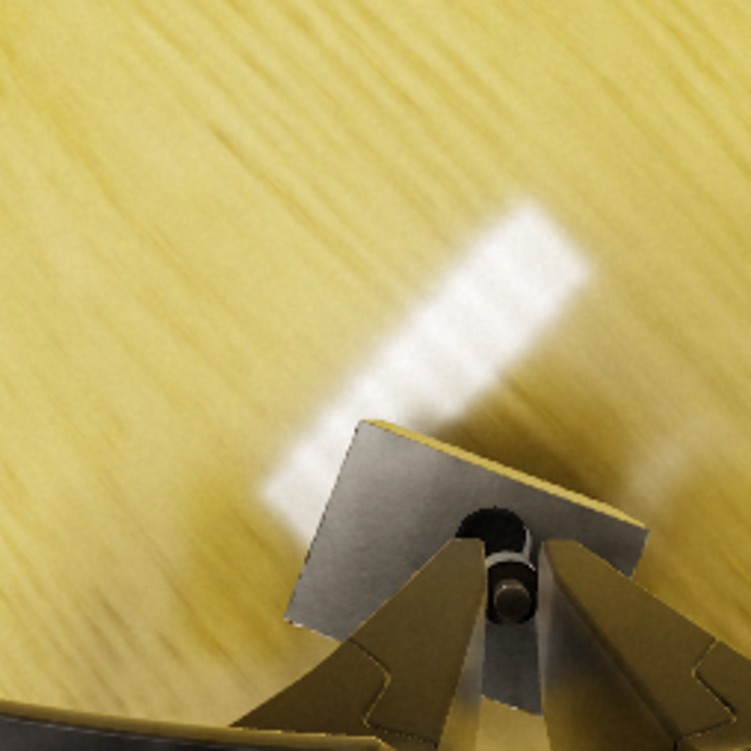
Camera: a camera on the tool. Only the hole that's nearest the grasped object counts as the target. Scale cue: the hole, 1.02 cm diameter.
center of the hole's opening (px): [492, 544]
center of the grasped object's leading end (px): [505, 582]
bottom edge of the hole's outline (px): [492, 582]
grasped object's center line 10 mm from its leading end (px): [511, 598]
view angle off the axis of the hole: 8.2°

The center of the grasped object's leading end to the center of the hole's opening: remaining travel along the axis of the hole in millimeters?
Hard to tell when looking along the axis: about 0 to 6 mm. A side view would help.
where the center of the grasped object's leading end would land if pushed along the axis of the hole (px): [505, 581]

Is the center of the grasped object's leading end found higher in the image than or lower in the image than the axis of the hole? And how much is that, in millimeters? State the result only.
lower, 5 mm

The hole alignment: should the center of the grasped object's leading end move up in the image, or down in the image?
up

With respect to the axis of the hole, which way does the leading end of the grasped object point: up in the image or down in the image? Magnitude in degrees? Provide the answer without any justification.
up, 0.8°
